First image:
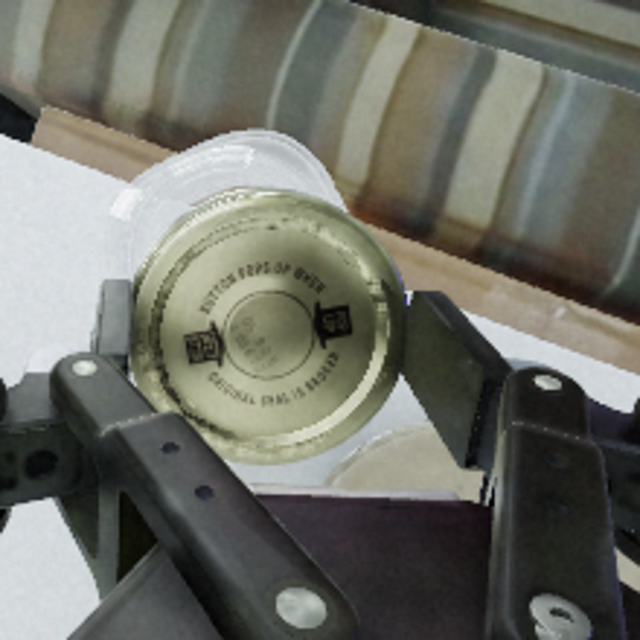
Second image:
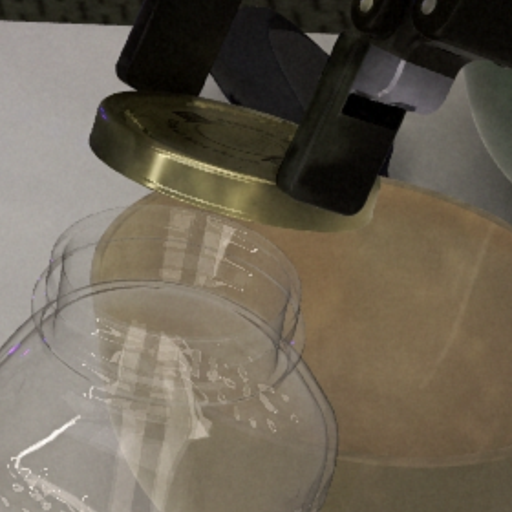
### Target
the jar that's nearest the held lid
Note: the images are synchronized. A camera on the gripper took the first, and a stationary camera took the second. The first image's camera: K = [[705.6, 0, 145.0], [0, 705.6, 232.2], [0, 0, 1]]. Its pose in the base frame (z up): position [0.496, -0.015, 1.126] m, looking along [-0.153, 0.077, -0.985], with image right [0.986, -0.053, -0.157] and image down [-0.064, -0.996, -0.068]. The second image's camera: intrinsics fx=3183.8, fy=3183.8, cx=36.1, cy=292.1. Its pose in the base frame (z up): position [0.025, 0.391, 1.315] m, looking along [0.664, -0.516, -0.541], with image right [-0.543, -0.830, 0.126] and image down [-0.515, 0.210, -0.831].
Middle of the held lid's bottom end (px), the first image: (261, 322)
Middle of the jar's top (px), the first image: (226, 255)
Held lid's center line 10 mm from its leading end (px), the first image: (269, 335)
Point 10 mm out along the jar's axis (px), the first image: (225, 254)
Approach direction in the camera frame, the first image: [0.16, 0.07, 0.99]
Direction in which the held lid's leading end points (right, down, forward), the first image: [-0.01, -0.18, 0.98]
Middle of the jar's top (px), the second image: (177, 270)
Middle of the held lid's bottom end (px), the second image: (229, 179)
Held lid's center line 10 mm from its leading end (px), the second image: (241, 138)
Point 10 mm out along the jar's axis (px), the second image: (184, 232)
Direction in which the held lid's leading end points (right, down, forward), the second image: [-0.25, 0.92, 0.29]
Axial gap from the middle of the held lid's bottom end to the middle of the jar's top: 15.5 mm
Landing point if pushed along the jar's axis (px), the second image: (219, 236)
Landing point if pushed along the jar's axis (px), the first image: (261, 319)
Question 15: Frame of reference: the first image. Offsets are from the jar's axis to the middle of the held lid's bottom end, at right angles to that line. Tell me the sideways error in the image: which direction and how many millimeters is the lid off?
Right, 9.0 mm
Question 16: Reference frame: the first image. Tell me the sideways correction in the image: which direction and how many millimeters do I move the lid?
Left, 9.0 mm
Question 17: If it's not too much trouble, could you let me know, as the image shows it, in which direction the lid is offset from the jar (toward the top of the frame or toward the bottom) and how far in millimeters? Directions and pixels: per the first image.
Toward the bottom of the frame, 17.1 mm
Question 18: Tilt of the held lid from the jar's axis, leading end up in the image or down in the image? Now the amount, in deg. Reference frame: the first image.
Up, 14.2 deg
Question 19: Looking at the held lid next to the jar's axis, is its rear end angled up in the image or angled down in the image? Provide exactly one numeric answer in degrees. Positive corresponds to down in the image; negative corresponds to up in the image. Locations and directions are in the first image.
14.2
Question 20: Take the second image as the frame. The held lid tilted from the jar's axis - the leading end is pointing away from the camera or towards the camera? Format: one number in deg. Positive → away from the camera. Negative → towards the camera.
-16.3
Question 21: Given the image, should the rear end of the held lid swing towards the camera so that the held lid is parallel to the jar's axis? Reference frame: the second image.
Yes
